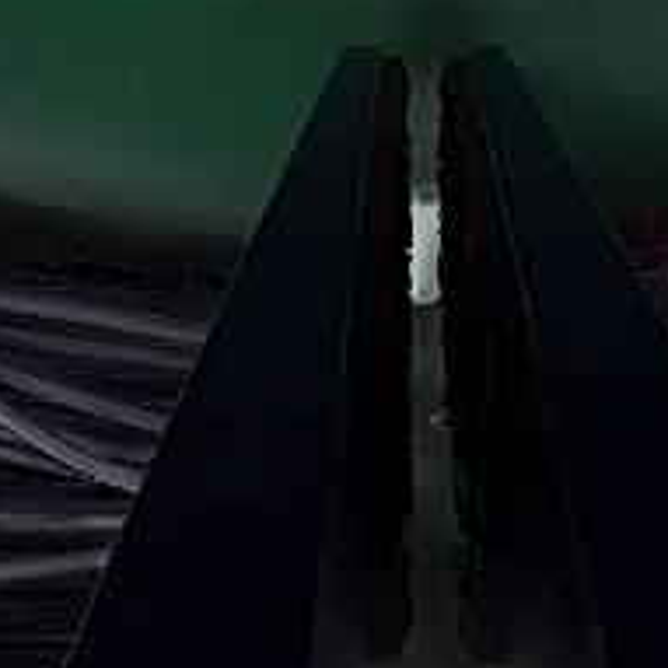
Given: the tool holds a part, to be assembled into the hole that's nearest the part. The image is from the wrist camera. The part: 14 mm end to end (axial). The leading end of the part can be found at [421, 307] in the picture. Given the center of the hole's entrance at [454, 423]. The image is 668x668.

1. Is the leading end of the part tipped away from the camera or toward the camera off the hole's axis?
toward
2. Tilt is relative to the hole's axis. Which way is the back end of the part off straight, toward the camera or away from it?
Away from the camera, by 6.1°.
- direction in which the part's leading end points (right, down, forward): [-0.02, 0.93, 0.36]
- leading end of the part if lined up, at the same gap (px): [456, 361]
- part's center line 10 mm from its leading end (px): [423, 223]
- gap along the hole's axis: 0.9 cm
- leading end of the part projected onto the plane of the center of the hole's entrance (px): [421, 367]
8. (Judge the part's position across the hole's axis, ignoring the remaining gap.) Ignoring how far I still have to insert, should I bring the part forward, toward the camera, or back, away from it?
I should bring it forward.
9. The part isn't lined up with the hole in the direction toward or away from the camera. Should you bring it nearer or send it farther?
Nearer
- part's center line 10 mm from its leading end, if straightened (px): [422, 228]
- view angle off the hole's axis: 45.3 degrees
